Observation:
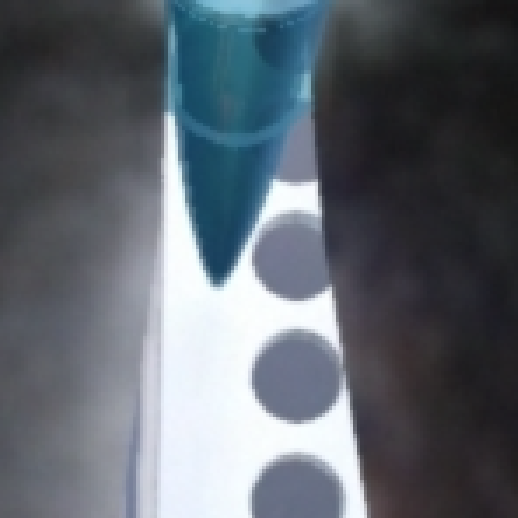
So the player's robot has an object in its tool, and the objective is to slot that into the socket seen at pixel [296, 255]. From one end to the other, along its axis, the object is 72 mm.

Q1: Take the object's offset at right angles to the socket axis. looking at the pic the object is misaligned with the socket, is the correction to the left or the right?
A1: to the right

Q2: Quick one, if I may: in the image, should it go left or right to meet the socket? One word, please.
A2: right

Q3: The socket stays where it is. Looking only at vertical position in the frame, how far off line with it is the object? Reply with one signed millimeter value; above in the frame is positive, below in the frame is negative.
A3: -2.8 mm
